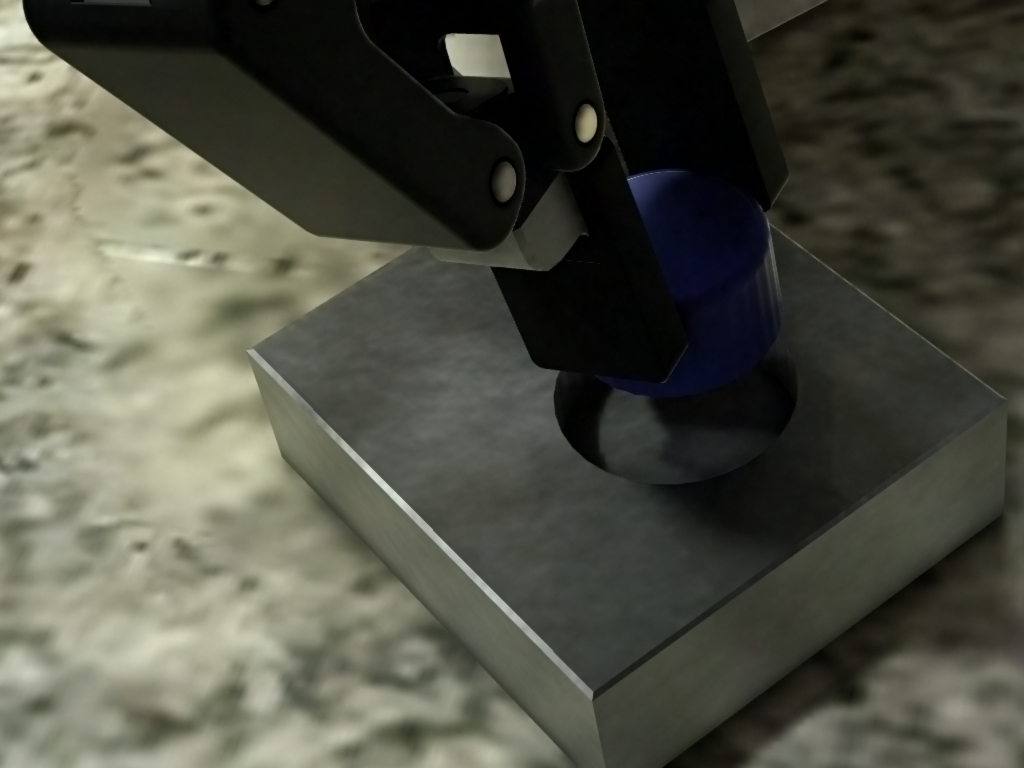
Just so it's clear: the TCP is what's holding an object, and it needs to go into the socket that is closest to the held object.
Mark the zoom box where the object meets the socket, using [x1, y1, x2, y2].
[510, 100, 980, 570]
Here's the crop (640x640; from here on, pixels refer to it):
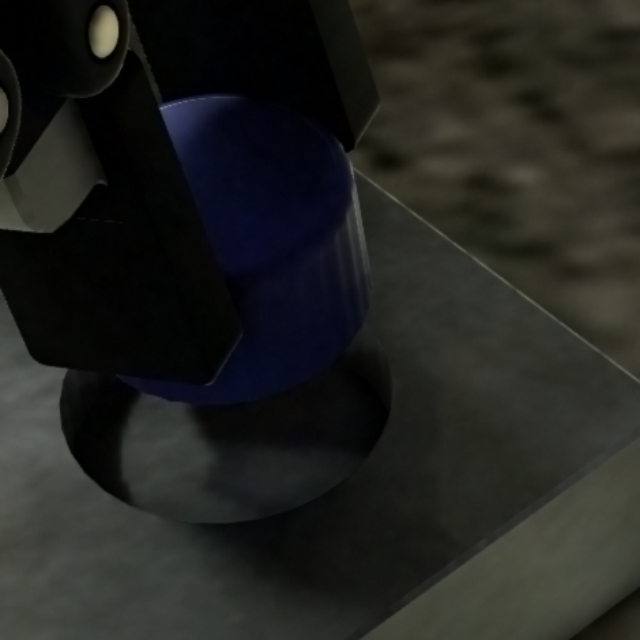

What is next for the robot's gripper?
Swing the object's top 2° right, pivoting on its leading end. Shift the object 7.1 mm towards the camera. Then push it straight in.

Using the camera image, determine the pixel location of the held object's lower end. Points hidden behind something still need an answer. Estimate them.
(226, 297)

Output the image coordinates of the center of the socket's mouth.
(224, 393)

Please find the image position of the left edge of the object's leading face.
(83, 319)

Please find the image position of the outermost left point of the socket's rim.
(59, 414)

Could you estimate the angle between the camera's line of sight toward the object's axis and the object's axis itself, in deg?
45

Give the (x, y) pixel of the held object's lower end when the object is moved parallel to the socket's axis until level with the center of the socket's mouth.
(232, 343)
